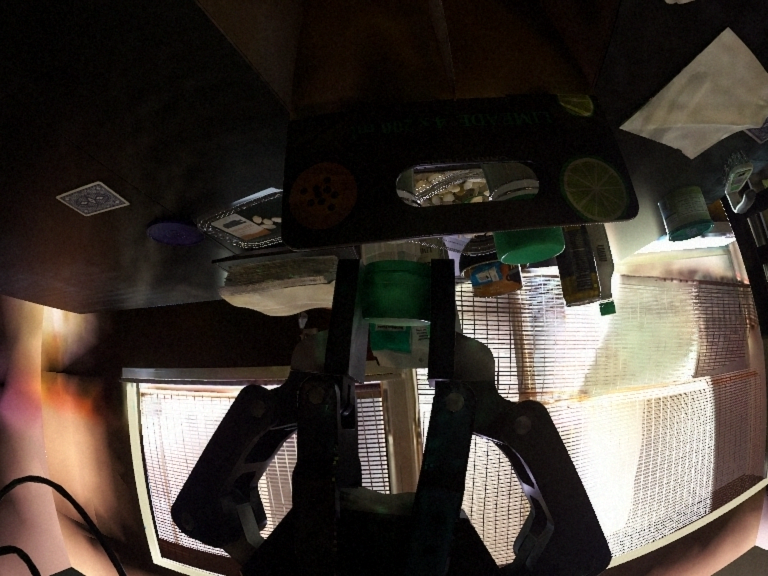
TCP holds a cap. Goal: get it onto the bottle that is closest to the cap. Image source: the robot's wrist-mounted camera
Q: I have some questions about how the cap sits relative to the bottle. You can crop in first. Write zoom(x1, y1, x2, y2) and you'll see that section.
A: zoom(320, 240, 450, 370)
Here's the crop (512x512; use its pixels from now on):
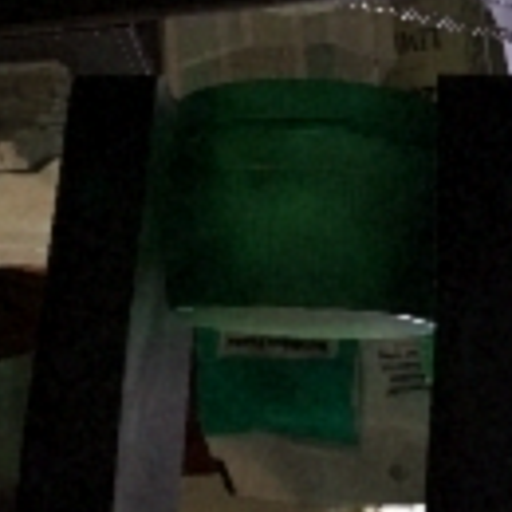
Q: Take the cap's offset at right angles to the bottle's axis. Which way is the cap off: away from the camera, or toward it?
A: away
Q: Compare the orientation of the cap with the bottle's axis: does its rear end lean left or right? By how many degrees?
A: left, 7.5°
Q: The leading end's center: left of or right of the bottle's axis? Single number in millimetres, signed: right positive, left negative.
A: 2.9
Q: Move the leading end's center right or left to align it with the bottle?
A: left
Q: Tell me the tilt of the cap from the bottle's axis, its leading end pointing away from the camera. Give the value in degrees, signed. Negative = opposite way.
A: -0.7
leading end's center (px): (314, 117)
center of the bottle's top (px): (277, 76)
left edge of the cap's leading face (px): (172, 112)
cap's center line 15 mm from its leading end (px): (306, 287)
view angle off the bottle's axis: 72.4°
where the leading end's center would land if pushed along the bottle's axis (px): (311, 80)
